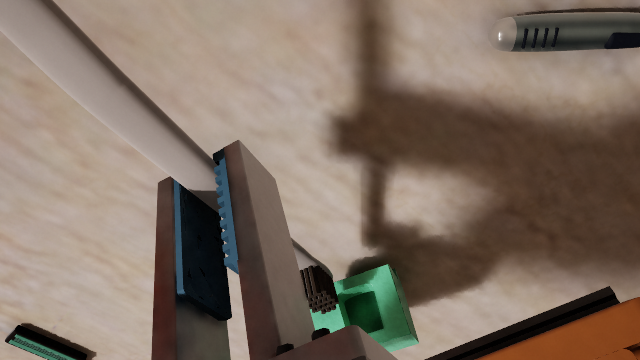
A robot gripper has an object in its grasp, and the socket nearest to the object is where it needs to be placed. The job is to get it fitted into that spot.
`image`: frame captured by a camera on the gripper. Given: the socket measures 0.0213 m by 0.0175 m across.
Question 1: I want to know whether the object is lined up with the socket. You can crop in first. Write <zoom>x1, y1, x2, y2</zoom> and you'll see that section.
<zoom>220, 170, 410, 360</zoom>
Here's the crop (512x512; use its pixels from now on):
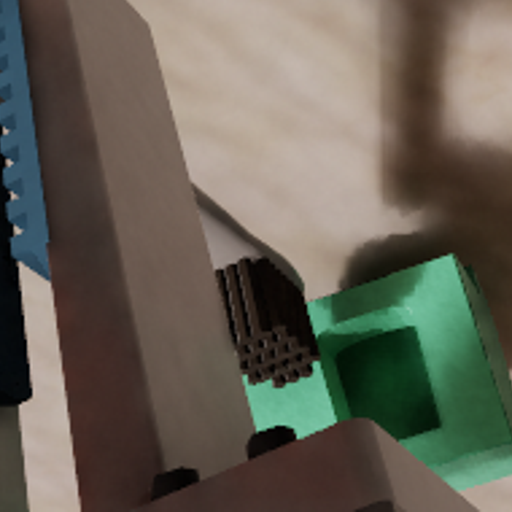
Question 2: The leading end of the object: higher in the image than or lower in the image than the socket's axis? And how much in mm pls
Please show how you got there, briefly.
Leading end at (288, 339), socket at (376, 377)
Gap along the axis ≈ 6.6 mm
Pushed straight in, it lands at (300, 348)
Its miss has a component of 34.6 px toward the top of the picture
Scale that way ≈ 6.08 px/mm
Offset = 34.6 / 6.08 = 5.7 mm
So: Higher, 5.7 mm
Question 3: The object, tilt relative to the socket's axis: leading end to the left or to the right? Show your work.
Leading end at (288, 339)
20 mm back along its center line: (235, 292)
If it were straight, that would be at (250, 308)
The difference has a component of 15.9 px to the left
At about 6.27 px/mm, that's 15.9 / 6.27 = 2.5 mm
Its rear end leans asin(2.5 / 20) = 7° that way, so its leading end points to the right
So: Right
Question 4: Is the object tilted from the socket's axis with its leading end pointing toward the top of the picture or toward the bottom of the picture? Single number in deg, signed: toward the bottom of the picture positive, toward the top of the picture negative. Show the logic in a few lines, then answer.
Leading end at (288, 339)
20 mm back along its center line: (235, 292)
If it were straight, that would be at (250, 308)
The difference has a component of 18.0 px toward the top of the picture
At about 6.51 px/mm, that's 18.0 / 6.51 = 2.8 mm
Its rear end leans asin(2.8 / 20) = 8° that way, so its leading end points toward the bottom of the picture
So: +8
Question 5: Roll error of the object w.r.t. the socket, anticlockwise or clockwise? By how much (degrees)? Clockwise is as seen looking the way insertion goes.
Anticlockwise, 2°
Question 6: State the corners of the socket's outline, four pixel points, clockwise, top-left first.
(311, 332), (408, 299), (446, 426), (343, 458)
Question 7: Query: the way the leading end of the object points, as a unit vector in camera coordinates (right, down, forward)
[0.42, 0.54, 0.73]
